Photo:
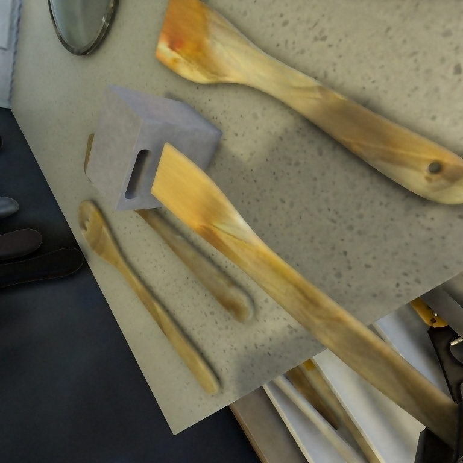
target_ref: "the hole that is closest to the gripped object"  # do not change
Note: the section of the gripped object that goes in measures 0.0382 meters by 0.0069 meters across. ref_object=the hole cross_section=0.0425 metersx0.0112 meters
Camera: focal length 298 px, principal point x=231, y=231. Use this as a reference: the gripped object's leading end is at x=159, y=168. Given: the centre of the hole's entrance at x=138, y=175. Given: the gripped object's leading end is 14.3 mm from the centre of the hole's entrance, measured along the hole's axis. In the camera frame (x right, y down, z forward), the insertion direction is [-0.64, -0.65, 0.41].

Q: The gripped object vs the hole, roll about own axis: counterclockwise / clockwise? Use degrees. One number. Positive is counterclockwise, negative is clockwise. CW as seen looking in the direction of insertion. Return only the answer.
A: 0

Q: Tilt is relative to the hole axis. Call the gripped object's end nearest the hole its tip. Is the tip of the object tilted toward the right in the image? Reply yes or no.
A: no

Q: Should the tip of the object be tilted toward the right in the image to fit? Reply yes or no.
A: yes

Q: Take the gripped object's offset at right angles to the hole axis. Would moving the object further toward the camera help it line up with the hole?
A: No

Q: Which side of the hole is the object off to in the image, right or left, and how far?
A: Right, 14 mm

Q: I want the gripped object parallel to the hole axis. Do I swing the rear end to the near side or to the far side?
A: far side

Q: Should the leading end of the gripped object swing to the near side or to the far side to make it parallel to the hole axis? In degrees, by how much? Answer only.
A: near side, 2°
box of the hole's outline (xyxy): [125, 149, 151, 199]
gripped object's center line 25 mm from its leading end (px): x=181, y=187
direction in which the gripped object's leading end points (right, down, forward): [-0.69, -0.58, 0.43]
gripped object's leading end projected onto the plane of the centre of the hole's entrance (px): x=148, y=156
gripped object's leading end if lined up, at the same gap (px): x=148, y=187
